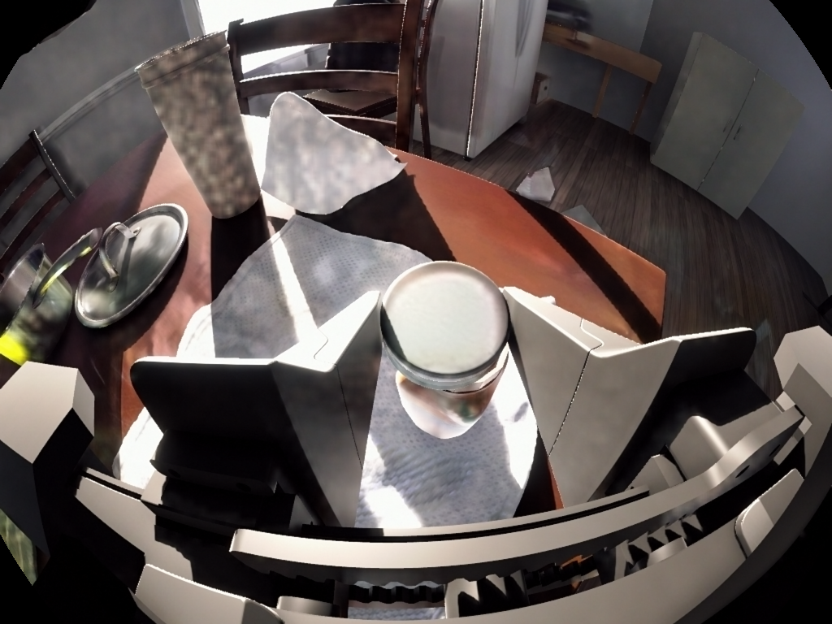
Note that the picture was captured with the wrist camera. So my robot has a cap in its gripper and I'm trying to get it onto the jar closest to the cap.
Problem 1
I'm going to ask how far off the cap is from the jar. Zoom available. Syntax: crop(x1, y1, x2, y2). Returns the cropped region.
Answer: crop(300, 230, 560, 490)
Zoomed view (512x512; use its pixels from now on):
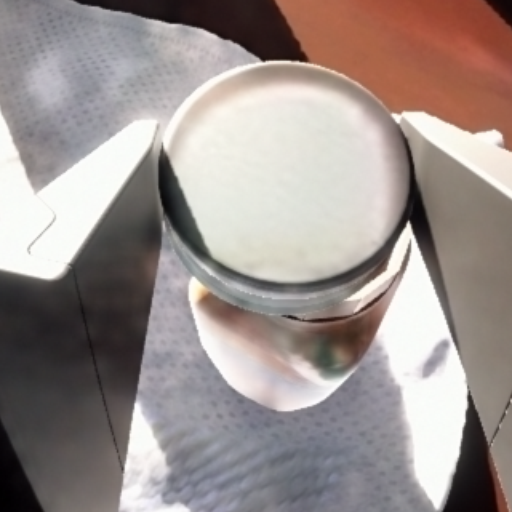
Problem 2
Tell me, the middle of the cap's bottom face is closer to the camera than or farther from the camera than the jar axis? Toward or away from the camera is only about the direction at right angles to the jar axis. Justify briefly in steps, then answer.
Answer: Lower end at (282, 198), jar at (320, 214)
Gap along the axis ≈ 8.3 mm
Pushed straight on, it lands at (278, 220)
Its miss has a component of 15.2 px closer to the camera
Scale that way ≈ 4.7 px/mm
Offset = 15.2 / 4.7 = 3.2 mm
Answer: closer
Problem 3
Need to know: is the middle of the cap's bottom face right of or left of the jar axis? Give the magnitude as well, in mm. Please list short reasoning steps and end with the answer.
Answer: Lower end at (282, 198), jar at (320, 214)
Gap along the axis ≈ 8.3 mm
Pushed straight on, it lands at (278, 220)
Its miss has a component of 39.3 px left
Scale that way ≈ 5.33 px/mm
Offset = 39.3 / 5.33 = 7.4 mm
Answer: left, 7.4 mm
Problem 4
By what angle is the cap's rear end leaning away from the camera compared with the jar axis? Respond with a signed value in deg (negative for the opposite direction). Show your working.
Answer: Lower end at (282, 198)
10 mm back along its center line: (287, 172)
If it were straight, that would be at (287, 168)
The difference has a component of 4.3 px closer to the camera
At about 5.24 px/mm, that's 4.3 / 5.24 = 0.8 mm
Its rear end leans asin(0.8 / 10) = 5° that way, so its lower end points farther from the camera
Answer: -5
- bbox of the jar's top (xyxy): [225, 136, 412, 304]
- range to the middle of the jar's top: 12.1 cm
